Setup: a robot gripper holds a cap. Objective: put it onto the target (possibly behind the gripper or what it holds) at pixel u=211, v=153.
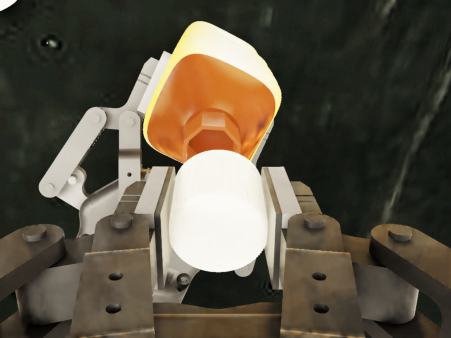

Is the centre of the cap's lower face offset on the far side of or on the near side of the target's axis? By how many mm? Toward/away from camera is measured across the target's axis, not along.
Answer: far side, 2.3 mm
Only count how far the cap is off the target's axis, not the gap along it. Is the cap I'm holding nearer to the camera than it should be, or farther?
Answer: It's farther than it should be.
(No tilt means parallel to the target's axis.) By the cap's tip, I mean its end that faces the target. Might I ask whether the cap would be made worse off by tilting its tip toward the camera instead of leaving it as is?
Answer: Yes
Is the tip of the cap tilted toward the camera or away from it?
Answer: toward
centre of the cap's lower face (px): [218, 188]
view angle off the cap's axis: 32°
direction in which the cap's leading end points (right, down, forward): [-0.02, -0.50, 0.87]
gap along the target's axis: 28.3 mm
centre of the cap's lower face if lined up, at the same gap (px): [211, 182]
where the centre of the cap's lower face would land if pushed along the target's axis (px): [217, 159]
